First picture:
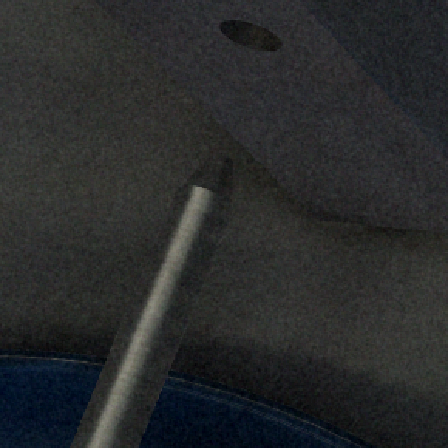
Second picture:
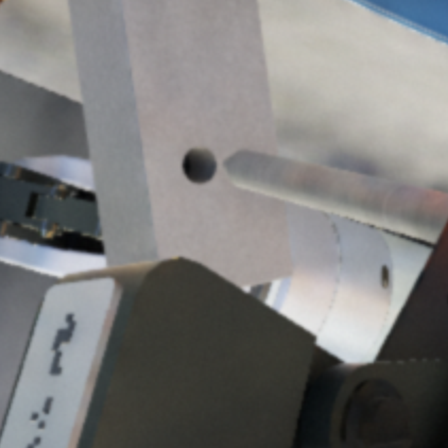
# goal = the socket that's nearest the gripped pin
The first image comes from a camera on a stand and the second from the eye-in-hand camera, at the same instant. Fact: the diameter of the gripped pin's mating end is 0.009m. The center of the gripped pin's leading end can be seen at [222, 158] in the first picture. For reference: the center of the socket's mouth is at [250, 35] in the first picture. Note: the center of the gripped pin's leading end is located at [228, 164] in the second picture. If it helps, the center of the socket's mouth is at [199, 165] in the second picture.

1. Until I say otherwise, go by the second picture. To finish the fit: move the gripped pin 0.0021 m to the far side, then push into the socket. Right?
No. Tilt the gripped pin's rear end 7° toward the top of the picture, pivoting on its leading end. Then make that move, and guide it straight in.
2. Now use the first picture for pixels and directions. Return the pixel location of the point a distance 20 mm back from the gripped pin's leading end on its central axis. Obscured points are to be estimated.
[175, 272]
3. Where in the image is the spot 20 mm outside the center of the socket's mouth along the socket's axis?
[209, 154]
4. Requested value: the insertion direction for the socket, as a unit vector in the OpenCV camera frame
[0.31, -0.89, 0.34]
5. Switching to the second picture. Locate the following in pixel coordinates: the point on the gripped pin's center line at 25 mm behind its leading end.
[280, 177]
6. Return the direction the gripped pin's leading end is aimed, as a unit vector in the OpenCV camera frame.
[-0.43, -0.21, 0.88]
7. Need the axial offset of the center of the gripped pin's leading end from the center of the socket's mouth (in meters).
0.0203
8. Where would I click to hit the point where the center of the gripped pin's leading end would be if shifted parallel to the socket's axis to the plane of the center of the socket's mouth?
[192, 165]
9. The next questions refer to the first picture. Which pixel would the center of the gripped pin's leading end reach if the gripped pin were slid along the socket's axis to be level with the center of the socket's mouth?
[263, 37]
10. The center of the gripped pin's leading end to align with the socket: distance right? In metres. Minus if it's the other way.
-0.0019
